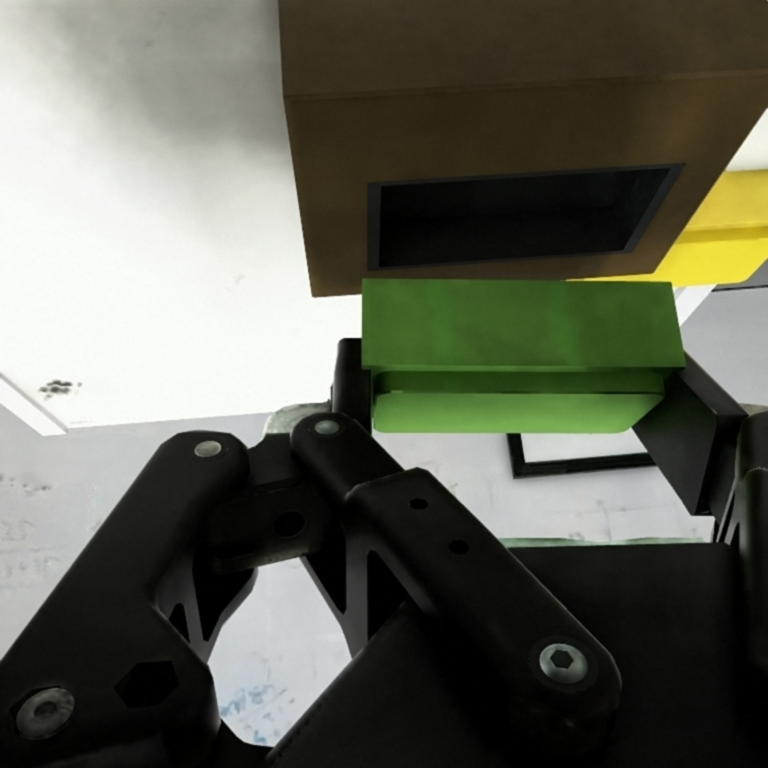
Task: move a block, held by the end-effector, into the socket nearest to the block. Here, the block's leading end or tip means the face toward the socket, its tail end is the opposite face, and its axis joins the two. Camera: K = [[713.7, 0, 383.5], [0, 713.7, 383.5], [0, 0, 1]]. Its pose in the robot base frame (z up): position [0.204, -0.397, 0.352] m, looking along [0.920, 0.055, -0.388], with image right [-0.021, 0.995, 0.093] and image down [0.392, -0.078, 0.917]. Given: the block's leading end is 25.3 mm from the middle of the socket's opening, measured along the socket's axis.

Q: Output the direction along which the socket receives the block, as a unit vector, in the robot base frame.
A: [0.00, 0.00, -1.00]
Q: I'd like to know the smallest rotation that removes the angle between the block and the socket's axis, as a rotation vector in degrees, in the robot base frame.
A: [-5, -2, 0]
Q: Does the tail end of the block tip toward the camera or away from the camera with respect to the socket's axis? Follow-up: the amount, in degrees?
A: 0 degrees
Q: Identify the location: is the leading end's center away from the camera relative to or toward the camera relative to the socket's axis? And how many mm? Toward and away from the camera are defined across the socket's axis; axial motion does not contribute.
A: 2.1 mm toward
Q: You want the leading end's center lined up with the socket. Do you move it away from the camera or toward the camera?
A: Away
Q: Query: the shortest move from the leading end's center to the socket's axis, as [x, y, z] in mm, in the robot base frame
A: [0.3, 6.7, 0.0]
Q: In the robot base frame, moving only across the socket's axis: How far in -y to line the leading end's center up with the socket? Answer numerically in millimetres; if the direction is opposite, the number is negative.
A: -6.7
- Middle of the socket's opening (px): (513,221)
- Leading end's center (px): (503,315)
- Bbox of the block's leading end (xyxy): [361, 278, 671, 345]
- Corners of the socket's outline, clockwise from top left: (381,186), (671,167), (622,250), (378,267)
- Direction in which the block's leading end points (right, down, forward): [-0.01, -0.93, 0.37]
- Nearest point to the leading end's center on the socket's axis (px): (532,313)
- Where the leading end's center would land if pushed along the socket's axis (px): (486,222)
